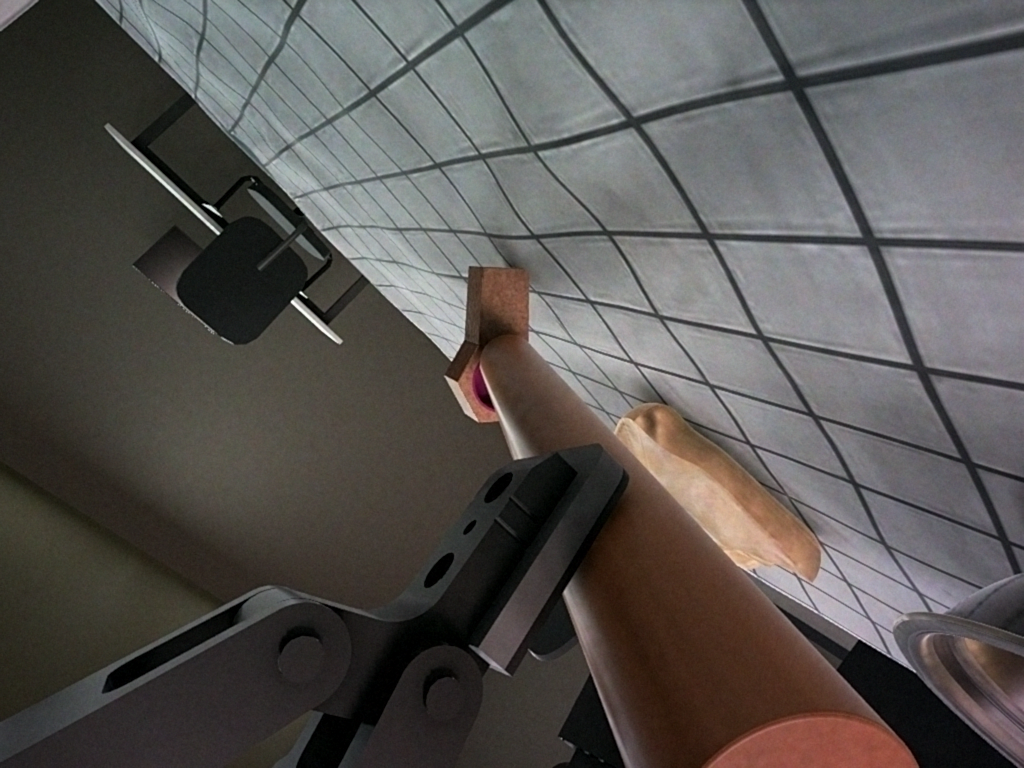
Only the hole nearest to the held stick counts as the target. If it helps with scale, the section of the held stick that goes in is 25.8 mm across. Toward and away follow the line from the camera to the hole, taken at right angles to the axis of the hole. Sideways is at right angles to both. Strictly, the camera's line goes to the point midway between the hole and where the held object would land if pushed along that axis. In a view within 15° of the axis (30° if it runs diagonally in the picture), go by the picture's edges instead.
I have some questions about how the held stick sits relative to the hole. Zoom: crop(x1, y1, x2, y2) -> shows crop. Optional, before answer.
crop(400, 200, 660, 460)
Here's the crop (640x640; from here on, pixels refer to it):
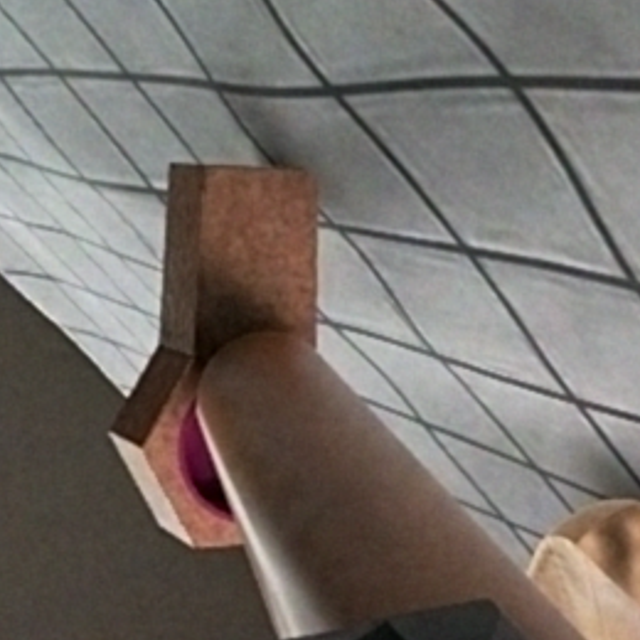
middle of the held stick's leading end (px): [266, 400]
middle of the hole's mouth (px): [253, 444]
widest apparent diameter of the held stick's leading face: 141 px
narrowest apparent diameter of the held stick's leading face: 136 px
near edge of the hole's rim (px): [190, 418]
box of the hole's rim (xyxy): [184, 370, 320, 516]
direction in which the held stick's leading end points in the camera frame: [-0.12, -0.21, 0.97]
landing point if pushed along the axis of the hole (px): [251, 394]
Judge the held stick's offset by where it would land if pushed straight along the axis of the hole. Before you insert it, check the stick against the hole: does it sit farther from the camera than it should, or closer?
Closer
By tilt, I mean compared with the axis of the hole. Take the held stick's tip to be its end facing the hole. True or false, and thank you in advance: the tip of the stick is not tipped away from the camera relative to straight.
False
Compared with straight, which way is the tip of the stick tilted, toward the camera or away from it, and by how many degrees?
Away from the camera, 16°
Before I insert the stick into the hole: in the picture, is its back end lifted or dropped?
Dropped
